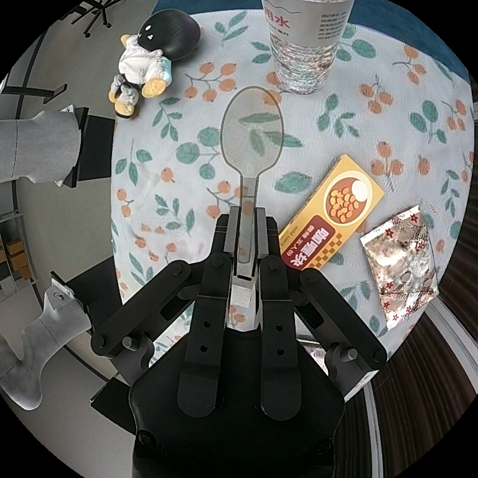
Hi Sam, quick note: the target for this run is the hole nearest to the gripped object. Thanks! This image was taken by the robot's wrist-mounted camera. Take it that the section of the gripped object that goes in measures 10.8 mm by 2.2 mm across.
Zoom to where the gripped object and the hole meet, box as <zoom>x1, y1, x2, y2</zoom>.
<zoom>190, 210, 290, 310</zoom>
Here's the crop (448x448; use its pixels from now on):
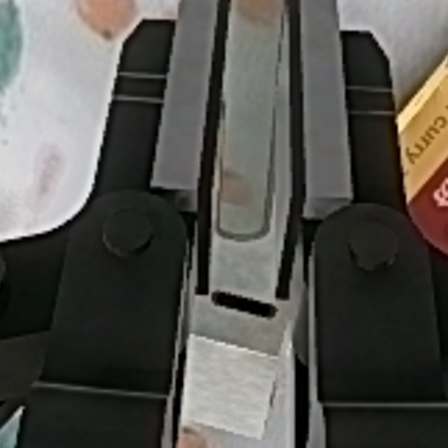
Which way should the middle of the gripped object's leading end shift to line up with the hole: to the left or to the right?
Right
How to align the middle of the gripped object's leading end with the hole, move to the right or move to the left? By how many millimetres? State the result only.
2 mm right
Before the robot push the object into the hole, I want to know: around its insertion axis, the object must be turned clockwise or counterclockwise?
Clockwise
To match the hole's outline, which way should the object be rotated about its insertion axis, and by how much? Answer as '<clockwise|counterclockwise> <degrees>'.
clockwise 13
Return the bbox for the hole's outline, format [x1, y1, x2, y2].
[216, 293, 271, 315]
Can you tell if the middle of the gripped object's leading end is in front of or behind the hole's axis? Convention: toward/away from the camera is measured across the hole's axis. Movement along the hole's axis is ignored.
Behind
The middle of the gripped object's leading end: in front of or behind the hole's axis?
Behind
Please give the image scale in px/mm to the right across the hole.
4.8
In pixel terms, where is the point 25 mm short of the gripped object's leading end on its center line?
x=245, y=162
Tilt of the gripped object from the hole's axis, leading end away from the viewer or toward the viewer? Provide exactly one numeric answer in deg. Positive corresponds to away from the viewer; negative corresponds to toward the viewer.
1
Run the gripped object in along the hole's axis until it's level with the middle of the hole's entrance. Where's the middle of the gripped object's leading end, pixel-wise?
x=235, y=295
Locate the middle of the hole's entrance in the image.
x=243, y=304
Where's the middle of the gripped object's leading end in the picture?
x=240, y=239
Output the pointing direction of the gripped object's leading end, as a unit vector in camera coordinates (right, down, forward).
[-0.02, 0.62, 0.79]
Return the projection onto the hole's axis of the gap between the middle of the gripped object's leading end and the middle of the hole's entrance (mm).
22
